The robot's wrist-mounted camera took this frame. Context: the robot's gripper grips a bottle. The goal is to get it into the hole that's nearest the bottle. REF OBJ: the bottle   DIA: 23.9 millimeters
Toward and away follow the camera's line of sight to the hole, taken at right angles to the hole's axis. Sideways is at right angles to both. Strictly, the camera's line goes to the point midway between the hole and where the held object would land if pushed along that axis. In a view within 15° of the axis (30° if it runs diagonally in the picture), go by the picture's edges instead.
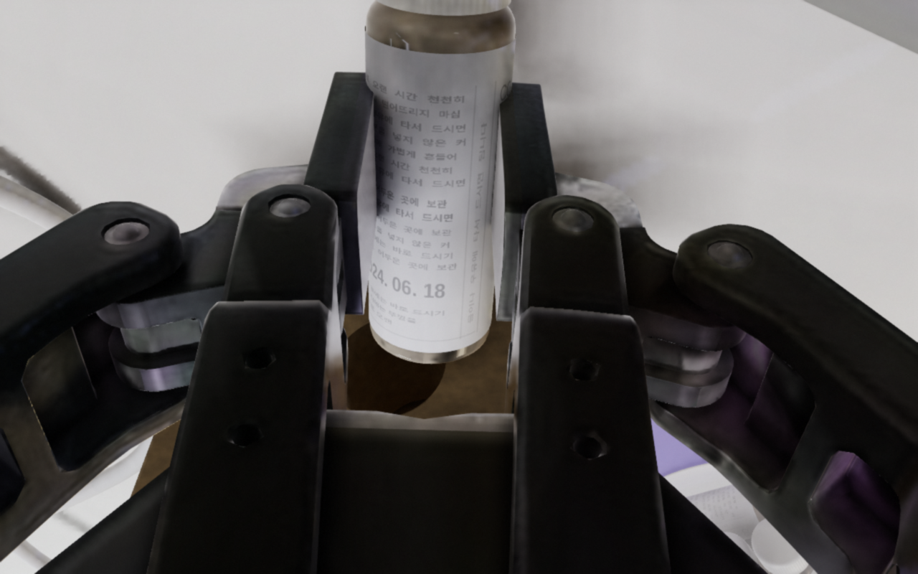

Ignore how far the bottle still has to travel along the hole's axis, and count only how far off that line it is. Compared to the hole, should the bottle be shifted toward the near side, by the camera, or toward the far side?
Toward the far side, 7.6 mm.

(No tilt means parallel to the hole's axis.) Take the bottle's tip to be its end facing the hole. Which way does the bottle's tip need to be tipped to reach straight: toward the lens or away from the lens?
Away from the lens, by 15°.

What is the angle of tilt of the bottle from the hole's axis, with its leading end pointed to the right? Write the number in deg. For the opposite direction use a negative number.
-18

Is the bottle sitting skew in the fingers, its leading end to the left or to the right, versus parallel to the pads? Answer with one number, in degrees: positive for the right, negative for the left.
0
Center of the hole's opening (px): [388, 365]
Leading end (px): [429, 330]
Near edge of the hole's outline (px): [406, 412]
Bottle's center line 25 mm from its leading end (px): [433, 219]
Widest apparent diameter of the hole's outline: 118 px
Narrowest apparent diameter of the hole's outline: 97 px
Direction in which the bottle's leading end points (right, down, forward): [-0.05, 0.83, 0.55]
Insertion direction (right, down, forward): [0.17, 0.59, 0.79]
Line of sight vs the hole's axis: 34°
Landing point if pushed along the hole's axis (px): [445, 373]
